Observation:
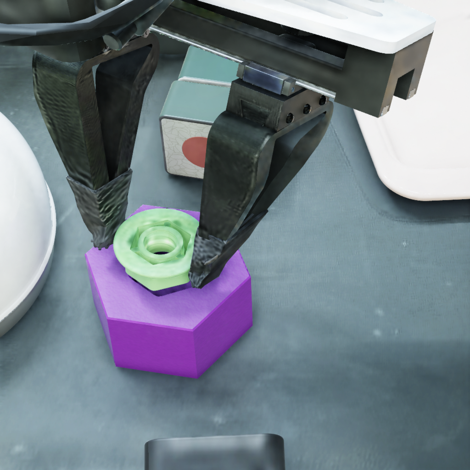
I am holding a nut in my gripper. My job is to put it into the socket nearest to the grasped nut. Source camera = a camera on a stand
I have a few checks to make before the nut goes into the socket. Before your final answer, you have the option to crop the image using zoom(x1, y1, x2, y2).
zoom(110, 220, 260, 370)
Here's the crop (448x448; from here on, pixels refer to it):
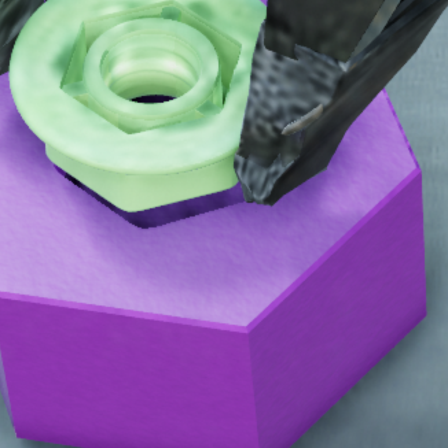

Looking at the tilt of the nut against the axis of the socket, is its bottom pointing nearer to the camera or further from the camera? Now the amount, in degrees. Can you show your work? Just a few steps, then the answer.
Bottom at (154, 134)
10 mm back along its center line: (151, 78)
If it were straight, that would be at (148, 83)
The difference has a component of 4.7 px further from the camera
At about 6.36 px/mm, that's 4.7 / 6.36 = 0.7 mm
Its top leans asin(0.7 / 10) = 4° that way, so its bottom points nearer to the camera
Answer: Nearer, 4°

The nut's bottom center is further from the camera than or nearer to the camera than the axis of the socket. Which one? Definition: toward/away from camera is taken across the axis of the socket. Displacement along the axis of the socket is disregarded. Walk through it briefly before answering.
Bottom at (154, 134), socket at (169, 133)
Gap along the axis ≈ 3.1 mm
Pushed straight in, it lands at (156, 149)
Its miss has a component of 14.2 px nearer to the camera
Scale that way ≈ 6.3 px/mm
Offset = 14.2 / 6.3 = 2.3 mm
Answer: Nearer
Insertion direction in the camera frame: [0.03, 0.63, 0.78]
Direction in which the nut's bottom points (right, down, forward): [-0.01, 0.69, 0.72]
